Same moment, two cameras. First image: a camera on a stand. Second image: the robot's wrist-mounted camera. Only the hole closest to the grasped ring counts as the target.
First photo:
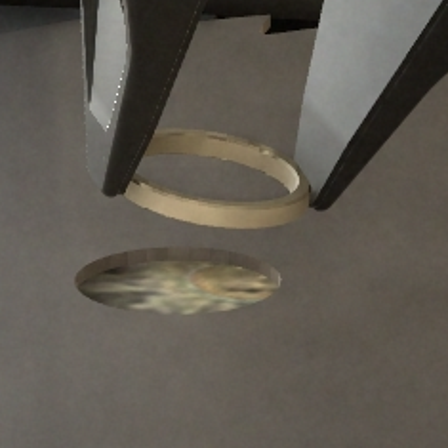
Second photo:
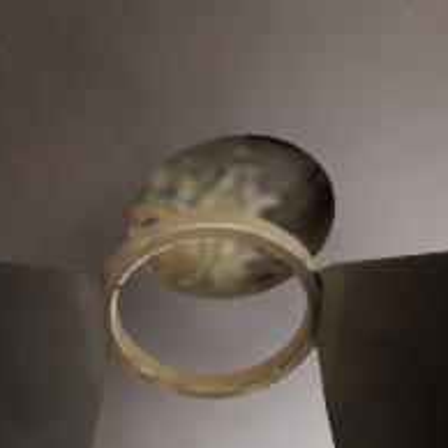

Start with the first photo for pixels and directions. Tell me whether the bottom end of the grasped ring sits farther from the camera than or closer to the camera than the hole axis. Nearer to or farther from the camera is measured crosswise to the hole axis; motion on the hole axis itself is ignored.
Farther
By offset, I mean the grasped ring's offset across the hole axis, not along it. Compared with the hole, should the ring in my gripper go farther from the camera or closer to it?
It should go closer to the camera.
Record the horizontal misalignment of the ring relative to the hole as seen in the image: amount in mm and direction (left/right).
4.5 mm right
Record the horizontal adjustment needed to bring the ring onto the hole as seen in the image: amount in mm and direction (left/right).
4.5 mm left
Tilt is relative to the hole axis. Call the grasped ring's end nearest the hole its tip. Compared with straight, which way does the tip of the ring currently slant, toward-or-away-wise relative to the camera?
Away from the camera
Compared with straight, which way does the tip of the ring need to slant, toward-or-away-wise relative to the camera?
Toward the camera
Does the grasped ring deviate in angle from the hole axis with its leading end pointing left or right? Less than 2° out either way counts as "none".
Left
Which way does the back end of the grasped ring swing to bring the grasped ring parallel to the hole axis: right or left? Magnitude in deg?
Left, 9°
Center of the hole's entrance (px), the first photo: (177, 279)
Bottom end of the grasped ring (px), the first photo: (207, 187)
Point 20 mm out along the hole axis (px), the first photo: (176, 150)
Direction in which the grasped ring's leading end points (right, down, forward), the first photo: [-0.15, 0.93, 0.33]
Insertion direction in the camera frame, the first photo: [0.01, 0.96, 0.27]
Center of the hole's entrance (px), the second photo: (234, 224)
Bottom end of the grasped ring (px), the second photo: (211, 305)
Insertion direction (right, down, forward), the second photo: [-0.14, -0.57, 0.81]
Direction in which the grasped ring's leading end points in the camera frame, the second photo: [0.01, -0.49, 0.87]
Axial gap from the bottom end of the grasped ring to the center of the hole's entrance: 12.8 mm
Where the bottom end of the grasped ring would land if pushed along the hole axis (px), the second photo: (198, 244)
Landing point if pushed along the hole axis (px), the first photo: (207, 270)
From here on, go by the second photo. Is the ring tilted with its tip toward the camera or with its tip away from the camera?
It's tilted 7° with its tip away from the camera.
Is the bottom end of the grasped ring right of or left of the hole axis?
Left
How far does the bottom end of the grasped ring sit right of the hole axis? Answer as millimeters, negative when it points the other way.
-5.9
